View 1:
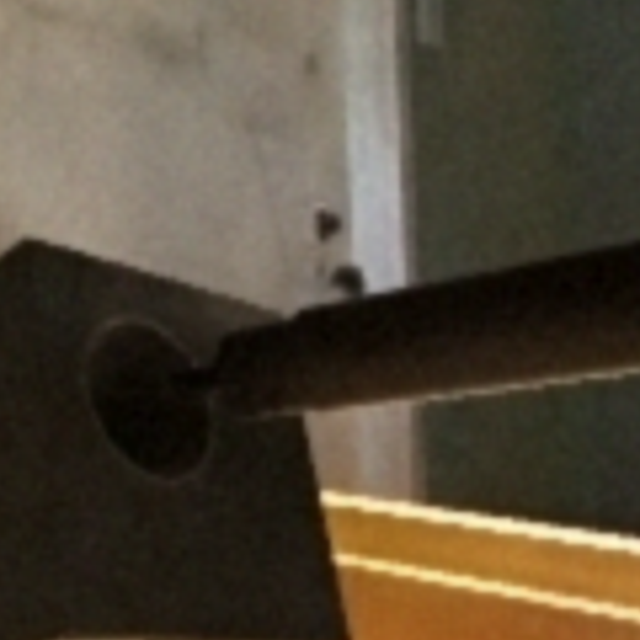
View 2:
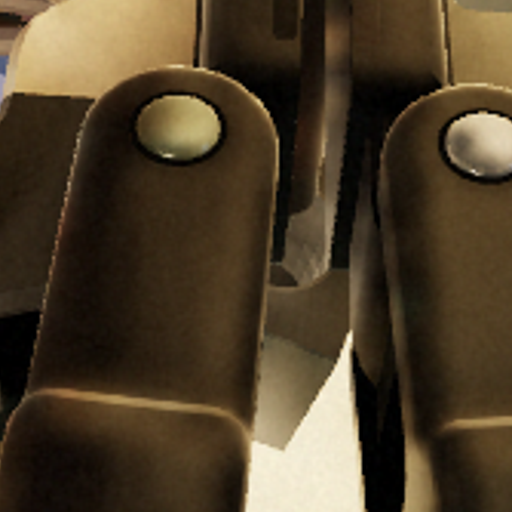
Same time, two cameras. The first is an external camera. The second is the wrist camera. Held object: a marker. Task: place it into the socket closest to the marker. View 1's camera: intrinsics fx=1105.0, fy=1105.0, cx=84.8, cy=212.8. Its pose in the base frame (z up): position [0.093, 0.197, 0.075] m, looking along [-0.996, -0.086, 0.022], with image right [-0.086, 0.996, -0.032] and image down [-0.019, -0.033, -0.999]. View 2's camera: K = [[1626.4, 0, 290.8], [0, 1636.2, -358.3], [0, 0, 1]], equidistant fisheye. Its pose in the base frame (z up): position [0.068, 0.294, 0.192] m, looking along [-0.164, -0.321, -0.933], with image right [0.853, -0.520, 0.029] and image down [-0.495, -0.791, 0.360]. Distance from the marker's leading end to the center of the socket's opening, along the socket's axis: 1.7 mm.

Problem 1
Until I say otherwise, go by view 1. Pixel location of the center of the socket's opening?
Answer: (151, 397)
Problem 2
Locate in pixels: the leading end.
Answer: (168, 385)
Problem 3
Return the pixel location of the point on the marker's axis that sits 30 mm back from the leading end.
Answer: (590, 314)
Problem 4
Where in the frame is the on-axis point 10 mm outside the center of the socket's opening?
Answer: (247, 346)
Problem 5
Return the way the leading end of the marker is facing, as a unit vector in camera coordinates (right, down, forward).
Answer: [-0.75, 0.23, 0.62]
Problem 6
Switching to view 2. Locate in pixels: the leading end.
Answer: (281, 229)
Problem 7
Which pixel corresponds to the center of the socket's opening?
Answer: (282, 233)
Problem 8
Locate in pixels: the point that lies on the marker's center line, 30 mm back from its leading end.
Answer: (299, 28)
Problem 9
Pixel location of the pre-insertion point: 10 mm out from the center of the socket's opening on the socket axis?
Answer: (298, 194)
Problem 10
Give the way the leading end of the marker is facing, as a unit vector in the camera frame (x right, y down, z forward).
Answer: [-0.06, 0.85, 0.53]
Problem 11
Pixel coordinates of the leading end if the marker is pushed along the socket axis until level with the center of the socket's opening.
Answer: (278, 235)
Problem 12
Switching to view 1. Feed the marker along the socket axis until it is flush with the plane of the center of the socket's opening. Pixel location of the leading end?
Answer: (153, 393)
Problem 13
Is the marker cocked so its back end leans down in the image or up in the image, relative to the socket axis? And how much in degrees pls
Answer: Down, 15 degrees
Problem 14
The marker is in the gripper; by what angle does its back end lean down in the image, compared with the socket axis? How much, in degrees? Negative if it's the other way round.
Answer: 15
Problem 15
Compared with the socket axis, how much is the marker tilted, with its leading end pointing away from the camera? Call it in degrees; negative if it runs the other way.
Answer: -3
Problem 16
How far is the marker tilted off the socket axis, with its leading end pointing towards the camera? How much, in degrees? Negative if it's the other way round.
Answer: 3
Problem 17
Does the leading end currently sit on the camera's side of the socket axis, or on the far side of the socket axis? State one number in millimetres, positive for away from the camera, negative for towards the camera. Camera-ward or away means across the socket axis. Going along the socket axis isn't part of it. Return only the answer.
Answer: 0
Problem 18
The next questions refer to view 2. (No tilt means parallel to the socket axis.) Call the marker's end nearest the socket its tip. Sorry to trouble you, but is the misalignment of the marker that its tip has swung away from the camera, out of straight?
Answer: No
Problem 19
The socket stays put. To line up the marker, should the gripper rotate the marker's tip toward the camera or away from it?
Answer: Rotate the tip 11° away from the camera.
